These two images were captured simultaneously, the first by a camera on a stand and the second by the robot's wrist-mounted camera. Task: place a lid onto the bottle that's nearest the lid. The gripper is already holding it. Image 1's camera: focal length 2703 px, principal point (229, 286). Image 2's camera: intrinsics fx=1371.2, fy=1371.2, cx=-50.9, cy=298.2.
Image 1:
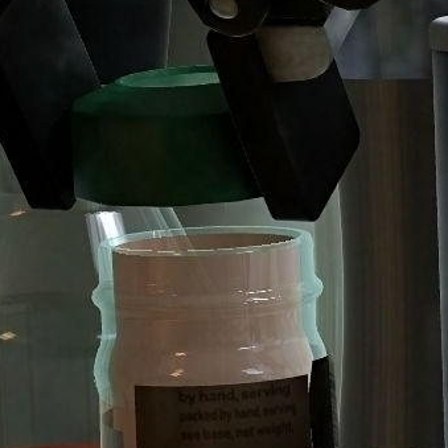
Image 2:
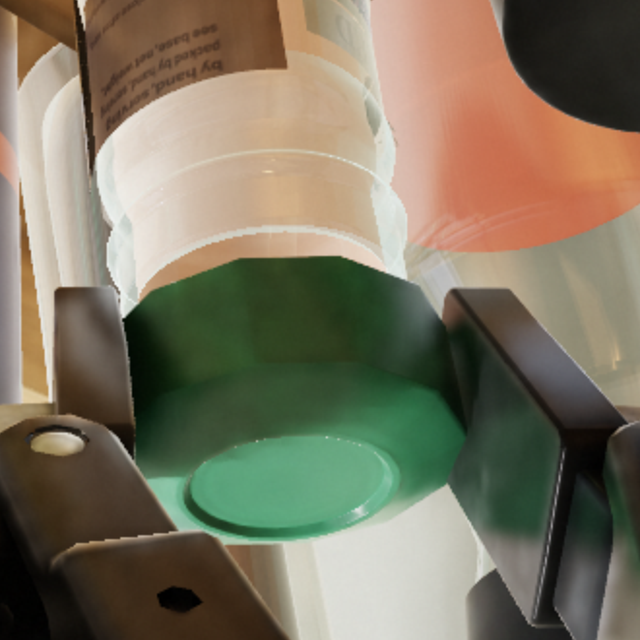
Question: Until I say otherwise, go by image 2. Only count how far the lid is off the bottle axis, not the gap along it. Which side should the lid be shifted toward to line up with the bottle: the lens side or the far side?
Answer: the far side
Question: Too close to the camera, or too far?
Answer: Too close.
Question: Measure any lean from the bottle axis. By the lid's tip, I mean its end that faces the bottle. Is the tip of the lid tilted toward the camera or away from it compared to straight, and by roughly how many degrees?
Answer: Away from the camera, 5°
